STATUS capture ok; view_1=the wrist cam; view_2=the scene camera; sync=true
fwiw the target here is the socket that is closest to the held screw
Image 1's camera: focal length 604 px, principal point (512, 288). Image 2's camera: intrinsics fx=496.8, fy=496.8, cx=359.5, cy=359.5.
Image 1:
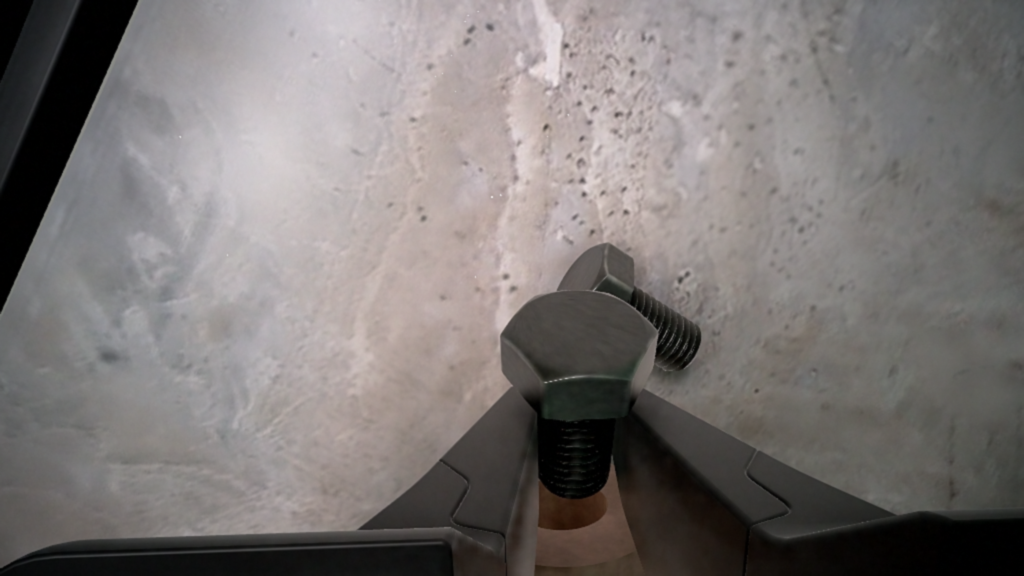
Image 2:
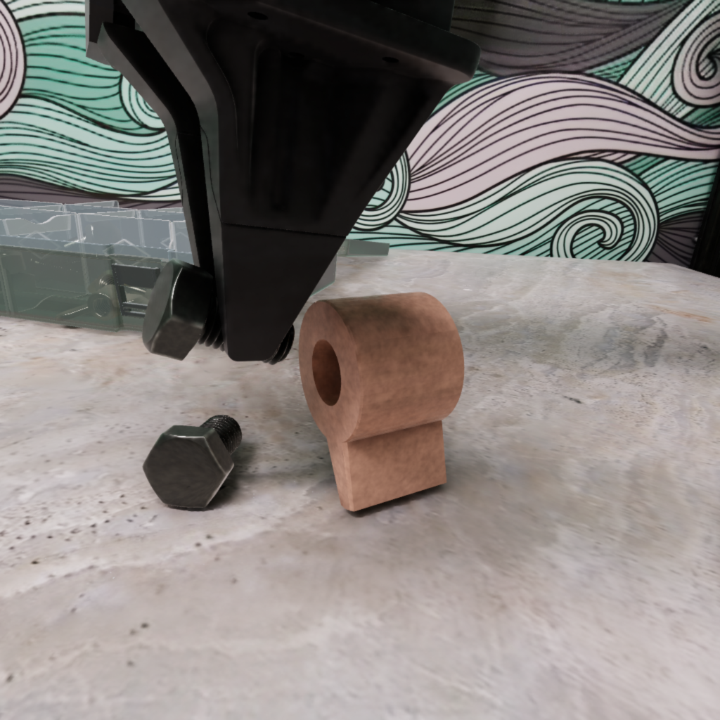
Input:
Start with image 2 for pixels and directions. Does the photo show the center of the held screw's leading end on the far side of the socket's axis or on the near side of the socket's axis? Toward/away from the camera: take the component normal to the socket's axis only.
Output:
near side
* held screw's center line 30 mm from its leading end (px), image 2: (173, 307)
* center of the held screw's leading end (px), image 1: (573, 471)
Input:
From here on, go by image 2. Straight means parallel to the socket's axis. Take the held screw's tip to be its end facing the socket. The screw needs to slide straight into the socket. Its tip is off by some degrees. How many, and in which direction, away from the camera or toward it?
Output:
8.9 degrees, away from the camera.
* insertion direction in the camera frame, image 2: [0.87, -0.13, 0.47]
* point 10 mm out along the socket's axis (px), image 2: (293, 377)
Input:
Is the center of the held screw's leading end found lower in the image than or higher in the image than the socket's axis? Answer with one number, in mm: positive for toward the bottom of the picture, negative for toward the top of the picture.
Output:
-10.1
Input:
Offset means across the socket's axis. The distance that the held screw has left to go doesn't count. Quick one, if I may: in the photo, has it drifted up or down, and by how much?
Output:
Up, 10.1 mm
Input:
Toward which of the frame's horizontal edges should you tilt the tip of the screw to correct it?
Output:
Toward the top edge
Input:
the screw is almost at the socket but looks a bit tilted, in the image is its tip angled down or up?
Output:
its tip is angled down.
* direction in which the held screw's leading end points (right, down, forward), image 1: [0.02, 0.82, 0.57]
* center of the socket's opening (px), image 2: (325, 372)
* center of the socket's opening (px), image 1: (559, 502)
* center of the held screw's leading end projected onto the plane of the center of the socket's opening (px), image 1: (573, 531)
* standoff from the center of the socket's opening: 12.2 mm
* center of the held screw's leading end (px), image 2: (283, 342)
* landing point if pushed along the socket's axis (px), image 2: (323, 337)
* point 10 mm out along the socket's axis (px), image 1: (559, 457)
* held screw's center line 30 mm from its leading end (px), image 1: (580, 346)
